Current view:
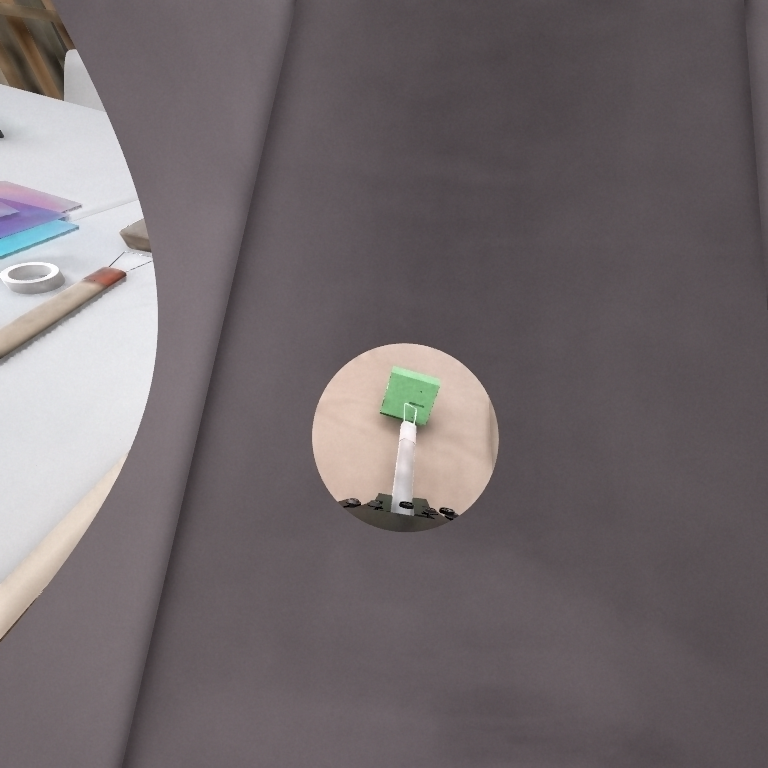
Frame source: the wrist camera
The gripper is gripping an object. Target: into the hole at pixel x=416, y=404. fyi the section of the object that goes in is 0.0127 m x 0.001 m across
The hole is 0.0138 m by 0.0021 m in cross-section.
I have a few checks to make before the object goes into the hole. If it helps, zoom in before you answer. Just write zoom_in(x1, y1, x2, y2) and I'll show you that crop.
zoom_in(370, 380, 470, 480)
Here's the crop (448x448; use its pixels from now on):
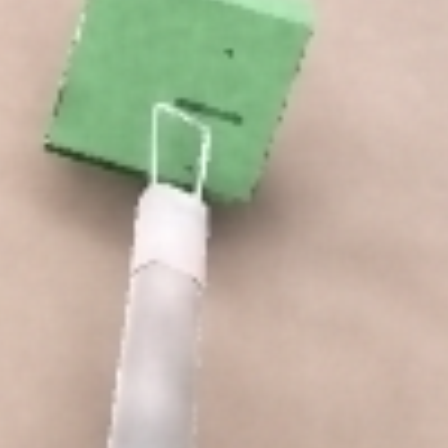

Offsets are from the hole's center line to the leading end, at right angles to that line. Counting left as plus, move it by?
-5.1 mm

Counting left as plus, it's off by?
5.1 mm

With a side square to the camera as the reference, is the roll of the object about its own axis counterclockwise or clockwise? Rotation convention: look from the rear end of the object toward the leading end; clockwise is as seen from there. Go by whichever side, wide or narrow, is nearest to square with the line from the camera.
clockwise

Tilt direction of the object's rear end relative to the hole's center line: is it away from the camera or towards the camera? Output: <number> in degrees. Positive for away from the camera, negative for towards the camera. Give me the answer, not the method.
9

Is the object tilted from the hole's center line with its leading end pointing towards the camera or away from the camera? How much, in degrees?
9° towards

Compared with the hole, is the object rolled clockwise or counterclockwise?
clockwise
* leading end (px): [182, 113]
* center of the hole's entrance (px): [209, 111]
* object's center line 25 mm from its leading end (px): [174, 196]
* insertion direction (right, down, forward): [0.12, -0.38, 0.92]
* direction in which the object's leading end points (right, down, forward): [0.13, -0.53, 0.84]
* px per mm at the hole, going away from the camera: 4.6
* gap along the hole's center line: 1.3 mm
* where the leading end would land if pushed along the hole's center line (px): [182, 110]
